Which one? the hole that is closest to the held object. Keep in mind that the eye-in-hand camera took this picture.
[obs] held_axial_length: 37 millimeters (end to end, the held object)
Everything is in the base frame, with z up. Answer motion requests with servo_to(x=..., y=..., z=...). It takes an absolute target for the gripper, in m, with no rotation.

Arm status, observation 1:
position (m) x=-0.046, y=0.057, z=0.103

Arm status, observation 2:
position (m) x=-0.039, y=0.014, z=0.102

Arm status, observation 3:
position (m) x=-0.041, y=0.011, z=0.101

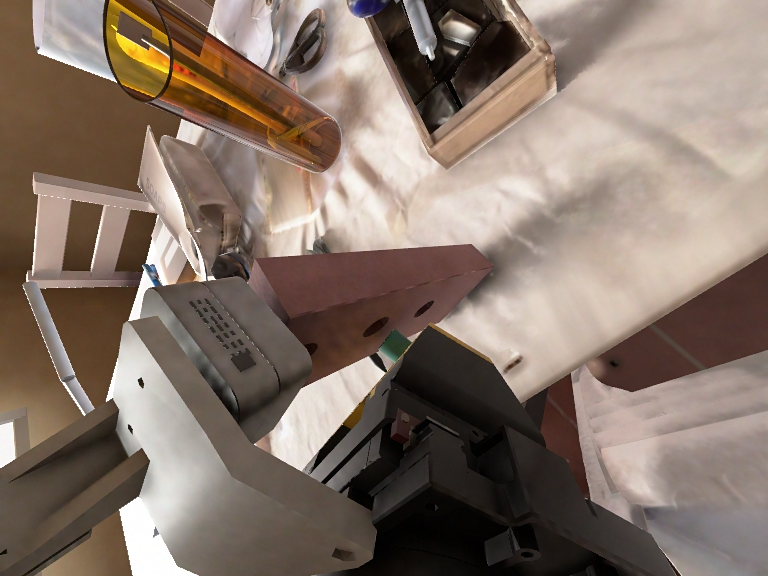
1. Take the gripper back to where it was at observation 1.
servo_to(x=-0.046, y=0.057, z=0.103)
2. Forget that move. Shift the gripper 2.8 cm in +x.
servo_to(x=-0.013, y=0.011, z=0.101)
